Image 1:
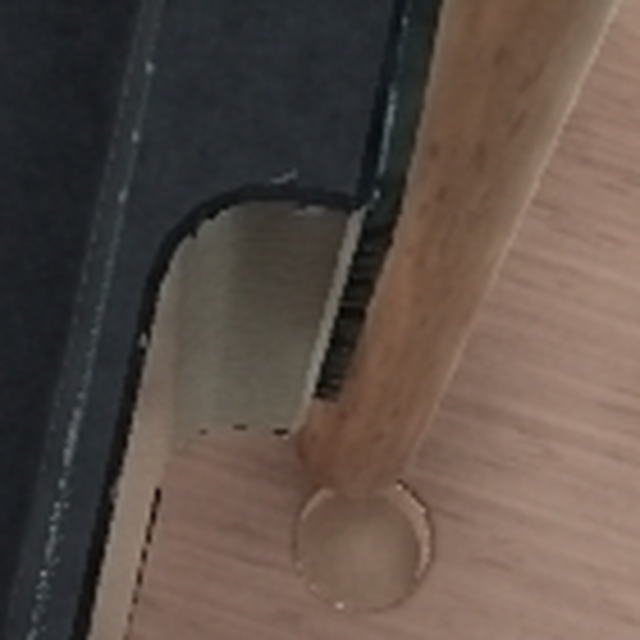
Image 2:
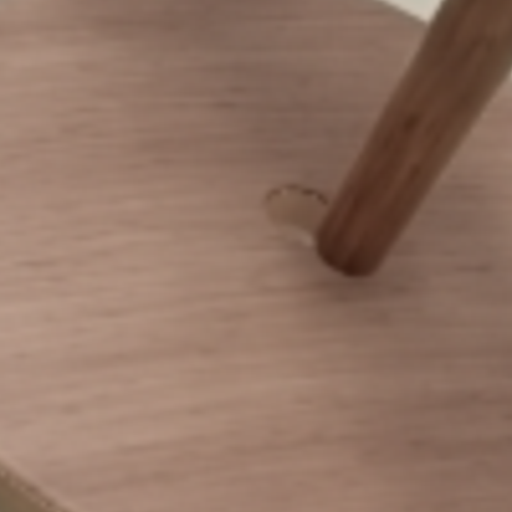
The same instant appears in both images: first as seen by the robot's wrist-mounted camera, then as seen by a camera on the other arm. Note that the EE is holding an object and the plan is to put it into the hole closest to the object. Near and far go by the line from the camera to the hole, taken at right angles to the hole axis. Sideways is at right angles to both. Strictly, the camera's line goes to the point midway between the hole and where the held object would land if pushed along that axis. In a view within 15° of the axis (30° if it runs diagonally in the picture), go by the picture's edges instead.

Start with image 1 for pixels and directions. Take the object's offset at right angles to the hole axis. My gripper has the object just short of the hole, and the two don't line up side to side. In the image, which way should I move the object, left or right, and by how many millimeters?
Right, 1.2 mm
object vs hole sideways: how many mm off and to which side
1.2 mm, left
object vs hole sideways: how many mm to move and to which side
1.2 mm, right
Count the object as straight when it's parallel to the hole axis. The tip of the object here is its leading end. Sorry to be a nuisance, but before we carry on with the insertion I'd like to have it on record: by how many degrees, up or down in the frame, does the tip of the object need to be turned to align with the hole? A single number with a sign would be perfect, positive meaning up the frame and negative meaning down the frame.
+4°
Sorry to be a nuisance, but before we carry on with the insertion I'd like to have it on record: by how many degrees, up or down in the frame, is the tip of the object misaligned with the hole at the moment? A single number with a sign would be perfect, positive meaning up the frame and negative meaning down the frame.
-4°
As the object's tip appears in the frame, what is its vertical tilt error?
Tip tilted down
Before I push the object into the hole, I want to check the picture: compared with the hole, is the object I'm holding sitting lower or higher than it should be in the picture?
higher
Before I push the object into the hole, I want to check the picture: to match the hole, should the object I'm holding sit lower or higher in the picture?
lower
